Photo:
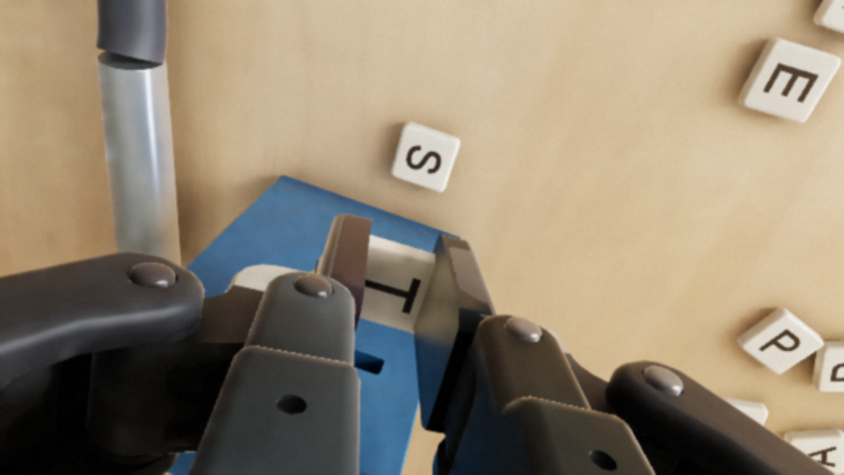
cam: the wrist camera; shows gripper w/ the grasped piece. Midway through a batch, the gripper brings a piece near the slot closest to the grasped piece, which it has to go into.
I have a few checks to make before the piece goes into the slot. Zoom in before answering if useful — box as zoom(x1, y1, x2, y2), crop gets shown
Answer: zoom(220, 195, 500, 475)
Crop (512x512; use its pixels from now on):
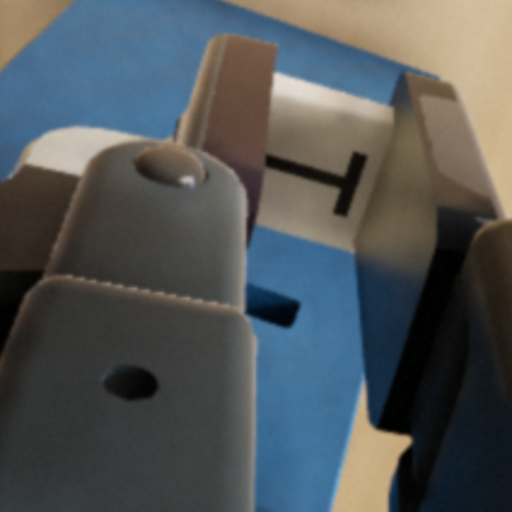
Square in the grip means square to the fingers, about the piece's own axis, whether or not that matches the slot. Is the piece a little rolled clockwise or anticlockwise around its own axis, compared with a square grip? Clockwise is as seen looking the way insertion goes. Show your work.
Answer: Across its leading end, its midline runs from (216, 205) to (366, 249)
Square in the fingers, that would run from (215, 210) to (367, 243)
So it's rolled about 6° clockwise
So: Clockwise
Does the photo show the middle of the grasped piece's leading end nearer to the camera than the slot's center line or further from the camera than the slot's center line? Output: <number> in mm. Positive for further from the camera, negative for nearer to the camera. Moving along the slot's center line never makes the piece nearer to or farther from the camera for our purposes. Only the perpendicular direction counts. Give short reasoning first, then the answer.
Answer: Leading end at (291, 227), slot at (222, 289)
Gap along the axis ≈ 16.1 mm
Pushed straight in, it lands at (260, 323)
Its miss has a component of 21.5 px nearer to the camera
Scale that way ≈ 5.44 px/mm
Offset = 21.5 / 5.44 = 4.0 mm
So: -4.0
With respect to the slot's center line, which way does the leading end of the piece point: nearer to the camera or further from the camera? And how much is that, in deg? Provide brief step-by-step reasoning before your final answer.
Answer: If it were straight, the piece would be seen about 52° from end-on
It's seen about 52° from end-on
Its rear end leans 52 - 52 = 0°
So: 0°
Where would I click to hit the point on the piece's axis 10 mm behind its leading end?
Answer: (312, 161)
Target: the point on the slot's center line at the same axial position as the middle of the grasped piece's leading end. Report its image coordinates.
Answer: (251, 193)
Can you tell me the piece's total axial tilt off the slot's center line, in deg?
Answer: 1
